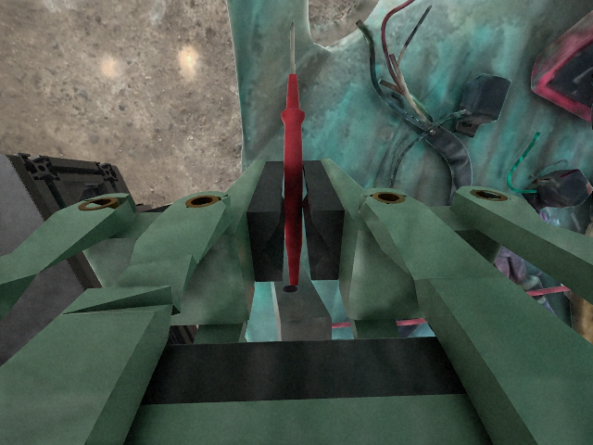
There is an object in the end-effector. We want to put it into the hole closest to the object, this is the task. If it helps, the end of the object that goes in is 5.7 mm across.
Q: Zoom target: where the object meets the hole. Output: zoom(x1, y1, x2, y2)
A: zoom(240, 220, 350, 330)
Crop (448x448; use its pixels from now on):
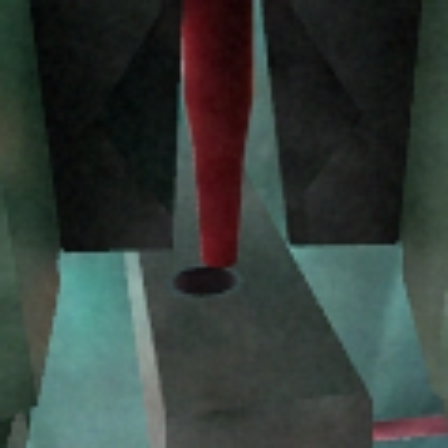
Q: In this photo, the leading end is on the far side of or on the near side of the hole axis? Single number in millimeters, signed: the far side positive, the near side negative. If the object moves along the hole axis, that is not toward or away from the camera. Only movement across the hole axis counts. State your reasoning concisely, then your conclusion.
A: Leading end at (219, 261), hole at (204, 280)
Gap along the axis ≈ 4.7 mm
Pushed straight in, it lands at (220, 303)
Its miss has a component of 22.9 px to the near side
Scale that way ≈ 4.2 px/mm
Offset = 22.9 / 4.2 = 5.5 mm
Final answer: -5.5
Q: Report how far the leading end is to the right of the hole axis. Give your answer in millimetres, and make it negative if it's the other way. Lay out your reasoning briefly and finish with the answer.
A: Leading end at (219, 261), hole at (204, 280)
Gap along the axis ≈ 4.7 mm
Pushed straight in, it lands at (220, 303)
Its miss has a component of 15.6 px right
Scale that way ≈ 9.02 px/mm
Offset = 15.6 / 9.02 = 1.7 mm
Final answer: 1.7
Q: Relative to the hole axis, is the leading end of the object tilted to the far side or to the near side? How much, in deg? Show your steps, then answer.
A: If it were straight, the object would be seen about 65° from end-on
It's seen about 72° from end-on
Its tail end leans 72 - 65 = 7° to the far side, so its leading end points to the near side
Final answer: 7 degrees to the near side
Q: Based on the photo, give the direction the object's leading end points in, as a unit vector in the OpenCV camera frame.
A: [0.01, 1.00, 0.04]
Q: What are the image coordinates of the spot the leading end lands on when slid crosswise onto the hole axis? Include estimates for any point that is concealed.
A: (203, 241)
